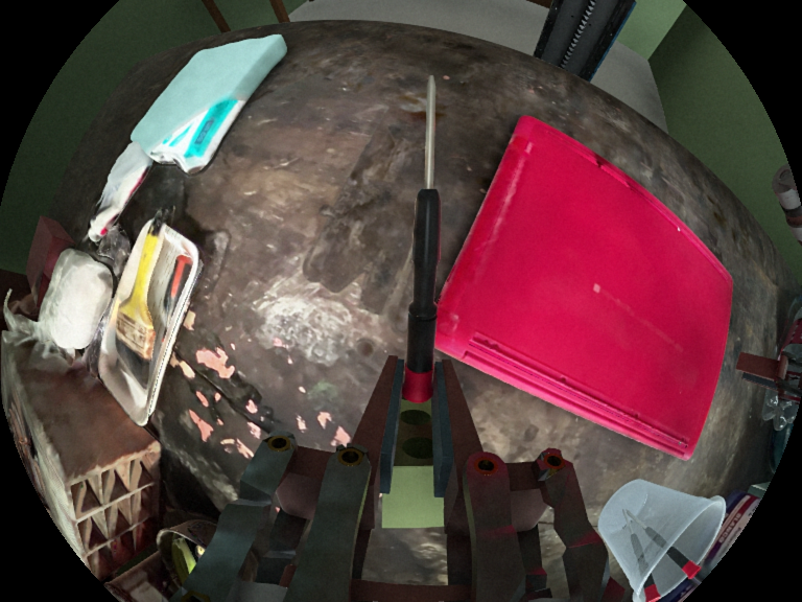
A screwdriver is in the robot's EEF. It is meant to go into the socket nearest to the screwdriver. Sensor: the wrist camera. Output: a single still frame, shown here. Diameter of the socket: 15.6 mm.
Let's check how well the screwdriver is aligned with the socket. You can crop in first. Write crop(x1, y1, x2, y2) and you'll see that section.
crop(270, 290, 510, 530)
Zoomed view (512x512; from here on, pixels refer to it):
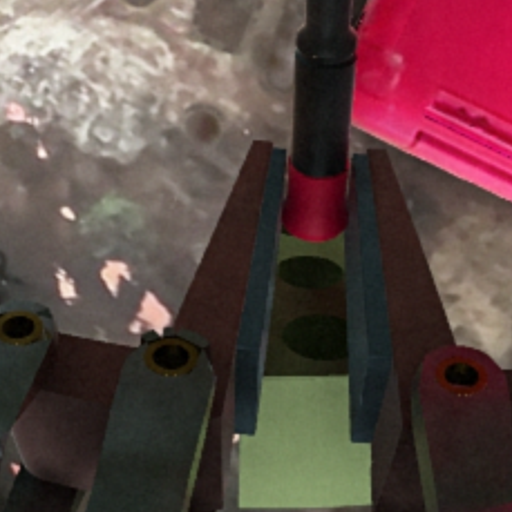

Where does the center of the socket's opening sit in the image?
[309, 271]

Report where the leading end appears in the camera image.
[314, 219]

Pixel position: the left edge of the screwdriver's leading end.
[279, 216]

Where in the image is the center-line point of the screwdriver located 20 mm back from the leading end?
[320, 142]

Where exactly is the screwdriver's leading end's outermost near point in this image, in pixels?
[312, 243]

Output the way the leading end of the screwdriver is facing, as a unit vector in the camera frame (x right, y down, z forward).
[-0.02, 0.91, 0.42]

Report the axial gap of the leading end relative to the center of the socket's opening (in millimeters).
17.2 mm

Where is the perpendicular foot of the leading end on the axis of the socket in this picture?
[315, 204]

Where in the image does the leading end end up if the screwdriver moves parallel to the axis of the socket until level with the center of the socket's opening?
[309, 288]

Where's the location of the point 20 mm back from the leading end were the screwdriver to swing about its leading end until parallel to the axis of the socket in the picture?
[321, 128]

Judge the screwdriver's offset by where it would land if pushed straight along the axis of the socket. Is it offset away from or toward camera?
Toward

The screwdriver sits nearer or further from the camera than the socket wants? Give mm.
Nearer, 7.7 mm.

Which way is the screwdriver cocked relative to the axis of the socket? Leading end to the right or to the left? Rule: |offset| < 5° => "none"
none

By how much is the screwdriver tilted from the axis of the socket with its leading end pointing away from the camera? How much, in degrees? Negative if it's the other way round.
18

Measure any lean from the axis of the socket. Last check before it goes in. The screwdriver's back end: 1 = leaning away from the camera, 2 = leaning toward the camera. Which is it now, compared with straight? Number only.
2
